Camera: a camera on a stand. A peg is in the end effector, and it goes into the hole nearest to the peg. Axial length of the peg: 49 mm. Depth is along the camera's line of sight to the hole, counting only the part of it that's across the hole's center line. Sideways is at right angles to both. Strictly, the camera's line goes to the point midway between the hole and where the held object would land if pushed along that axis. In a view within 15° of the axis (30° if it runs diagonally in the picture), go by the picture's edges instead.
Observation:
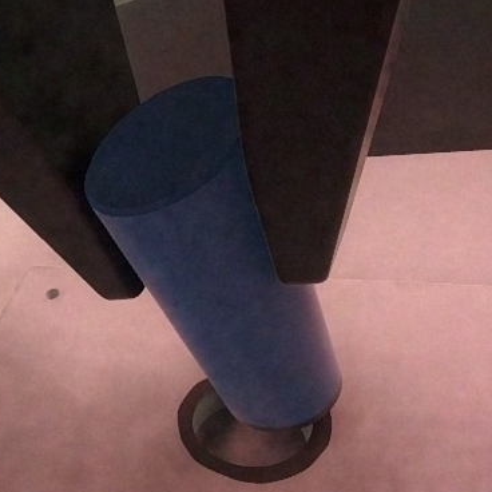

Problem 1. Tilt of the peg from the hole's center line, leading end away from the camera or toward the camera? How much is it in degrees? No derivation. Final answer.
9° away
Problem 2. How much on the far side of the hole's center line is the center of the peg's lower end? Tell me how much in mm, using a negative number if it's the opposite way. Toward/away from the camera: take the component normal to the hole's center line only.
4.1
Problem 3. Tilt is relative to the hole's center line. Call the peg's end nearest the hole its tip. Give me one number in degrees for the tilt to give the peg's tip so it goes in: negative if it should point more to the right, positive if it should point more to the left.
+14°
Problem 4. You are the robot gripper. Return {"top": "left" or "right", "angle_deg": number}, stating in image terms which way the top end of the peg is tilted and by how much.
{"top": "left", "angle_deg": 14}
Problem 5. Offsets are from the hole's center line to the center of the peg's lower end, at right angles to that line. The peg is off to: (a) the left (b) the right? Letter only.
b
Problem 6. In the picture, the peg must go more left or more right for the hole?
More left
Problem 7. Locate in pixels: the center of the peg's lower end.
[280, 386]
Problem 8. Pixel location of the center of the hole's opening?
[249, 419]
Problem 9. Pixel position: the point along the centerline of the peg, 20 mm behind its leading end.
[246, 316]
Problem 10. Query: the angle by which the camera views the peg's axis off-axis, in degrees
30
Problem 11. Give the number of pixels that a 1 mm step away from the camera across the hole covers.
5.2
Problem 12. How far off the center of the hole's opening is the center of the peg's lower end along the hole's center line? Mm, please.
3.7 mm
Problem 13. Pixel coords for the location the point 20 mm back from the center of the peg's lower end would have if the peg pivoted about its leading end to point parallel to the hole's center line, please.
[291, 293]
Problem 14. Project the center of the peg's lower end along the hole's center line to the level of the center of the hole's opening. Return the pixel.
[278, 400]
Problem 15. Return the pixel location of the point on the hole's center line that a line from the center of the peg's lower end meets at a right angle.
[250, 406]
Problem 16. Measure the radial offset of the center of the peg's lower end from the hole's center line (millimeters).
5.6
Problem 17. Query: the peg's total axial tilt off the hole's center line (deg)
17
